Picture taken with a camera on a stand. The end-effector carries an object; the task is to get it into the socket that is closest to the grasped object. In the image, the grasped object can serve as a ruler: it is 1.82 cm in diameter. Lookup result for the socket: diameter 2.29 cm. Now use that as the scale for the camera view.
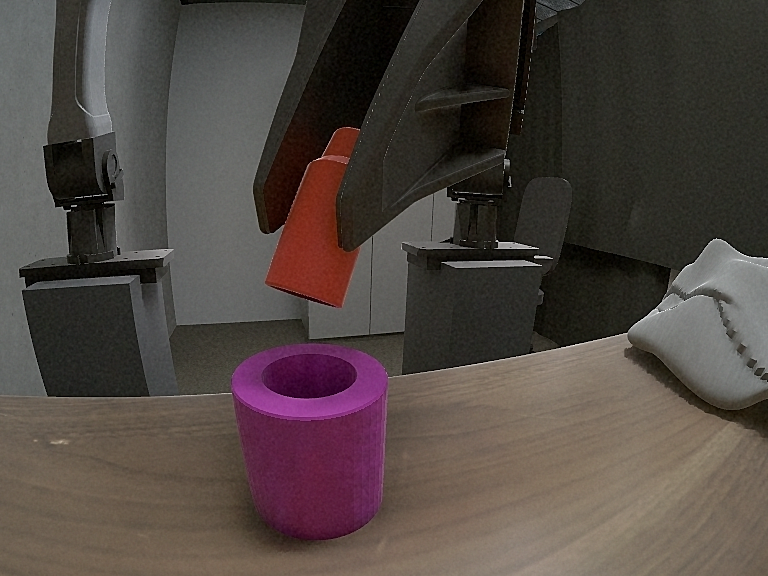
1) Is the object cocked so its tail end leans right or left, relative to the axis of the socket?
right
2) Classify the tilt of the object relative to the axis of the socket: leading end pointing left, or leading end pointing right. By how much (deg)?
19° left
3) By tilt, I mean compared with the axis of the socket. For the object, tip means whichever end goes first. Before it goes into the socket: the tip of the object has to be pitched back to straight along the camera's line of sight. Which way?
Away from the lens
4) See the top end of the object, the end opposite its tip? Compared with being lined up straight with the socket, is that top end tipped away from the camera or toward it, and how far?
Away from the camera, 19 degrees.
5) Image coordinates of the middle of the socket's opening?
(309, 373)
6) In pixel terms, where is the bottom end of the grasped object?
(302, 296)
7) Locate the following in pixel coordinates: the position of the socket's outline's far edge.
(308, 353)
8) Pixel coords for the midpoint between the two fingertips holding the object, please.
(302, 217)
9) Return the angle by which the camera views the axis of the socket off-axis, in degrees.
62
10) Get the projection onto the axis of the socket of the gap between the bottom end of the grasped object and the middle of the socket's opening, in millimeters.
19.0
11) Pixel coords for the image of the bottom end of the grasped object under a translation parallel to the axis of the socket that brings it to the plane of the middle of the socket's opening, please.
(305, 373)
